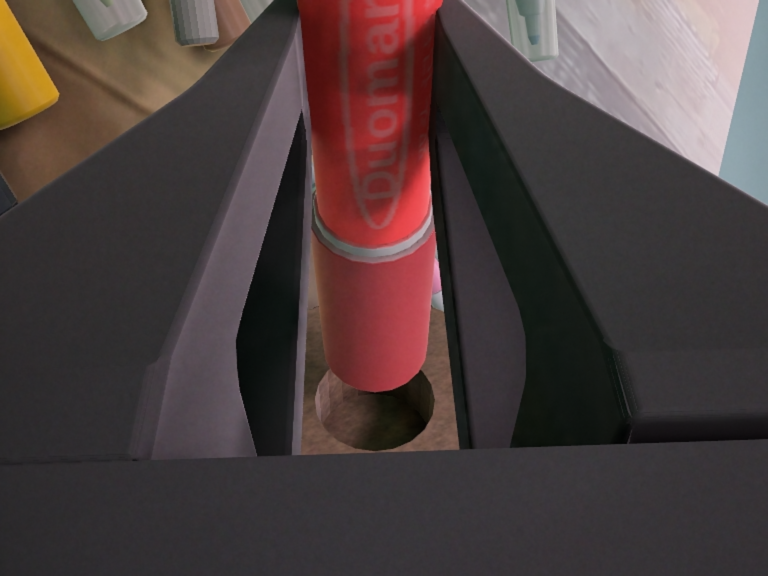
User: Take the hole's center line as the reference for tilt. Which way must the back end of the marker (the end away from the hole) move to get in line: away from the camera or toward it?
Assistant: Away from the camera

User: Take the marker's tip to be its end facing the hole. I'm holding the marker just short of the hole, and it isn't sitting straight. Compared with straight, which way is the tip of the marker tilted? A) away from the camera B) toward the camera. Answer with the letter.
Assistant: A
